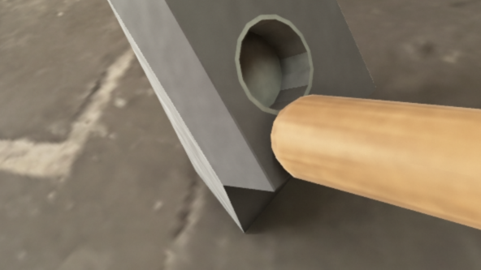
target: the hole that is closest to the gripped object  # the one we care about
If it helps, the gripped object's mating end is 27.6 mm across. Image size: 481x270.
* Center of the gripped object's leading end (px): (294, 135)
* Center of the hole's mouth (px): (276, 64)
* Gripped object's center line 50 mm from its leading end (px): (444, 156)
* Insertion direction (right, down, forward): [-0.55, 0.06, 0.83]
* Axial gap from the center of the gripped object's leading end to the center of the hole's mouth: 4.3 mm
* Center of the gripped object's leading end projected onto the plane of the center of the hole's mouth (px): (285, 135)
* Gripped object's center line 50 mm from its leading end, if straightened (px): (439, 127)

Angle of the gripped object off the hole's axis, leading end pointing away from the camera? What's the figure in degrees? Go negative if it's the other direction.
-1

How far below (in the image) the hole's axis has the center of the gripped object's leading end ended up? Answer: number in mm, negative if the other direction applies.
25.0

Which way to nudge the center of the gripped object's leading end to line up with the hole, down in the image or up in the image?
Up

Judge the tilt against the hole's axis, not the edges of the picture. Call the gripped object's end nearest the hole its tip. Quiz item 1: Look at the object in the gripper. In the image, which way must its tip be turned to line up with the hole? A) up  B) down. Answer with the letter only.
B

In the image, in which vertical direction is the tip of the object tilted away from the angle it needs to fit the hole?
Up
